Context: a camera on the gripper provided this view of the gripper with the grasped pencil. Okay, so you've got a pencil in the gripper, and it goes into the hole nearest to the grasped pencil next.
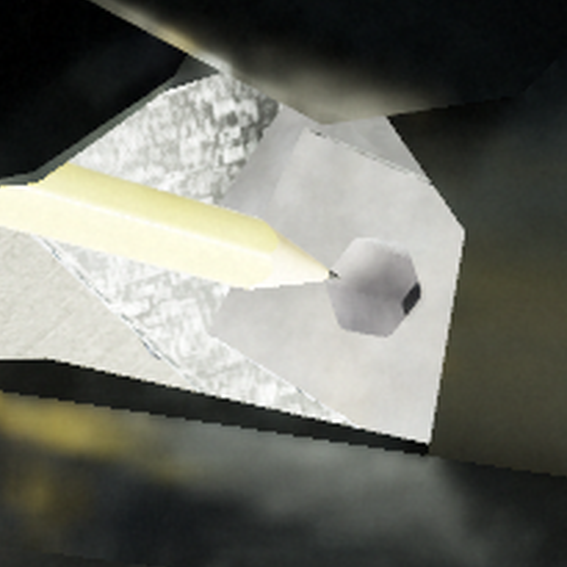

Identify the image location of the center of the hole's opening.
(372, 286)

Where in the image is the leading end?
(340, 278)

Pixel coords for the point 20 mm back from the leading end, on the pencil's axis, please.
(217, 244)

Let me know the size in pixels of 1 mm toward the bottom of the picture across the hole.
9.0

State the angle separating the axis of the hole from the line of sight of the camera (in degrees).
32

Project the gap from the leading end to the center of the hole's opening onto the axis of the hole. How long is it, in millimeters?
1.6 mm

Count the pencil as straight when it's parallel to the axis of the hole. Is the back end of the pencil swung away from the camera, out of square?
Yes

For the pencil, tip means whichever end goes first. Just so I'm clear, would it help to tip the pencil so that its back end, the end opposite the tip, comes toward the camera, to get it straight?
Yes

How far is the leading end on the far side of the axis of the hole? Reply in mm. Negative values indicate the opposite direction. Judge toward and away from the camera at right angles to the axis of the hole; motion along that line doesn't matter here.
3.1

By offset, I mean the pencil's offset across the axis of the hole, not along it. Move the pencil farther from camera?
No

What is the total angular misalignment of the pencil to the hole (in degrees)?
7
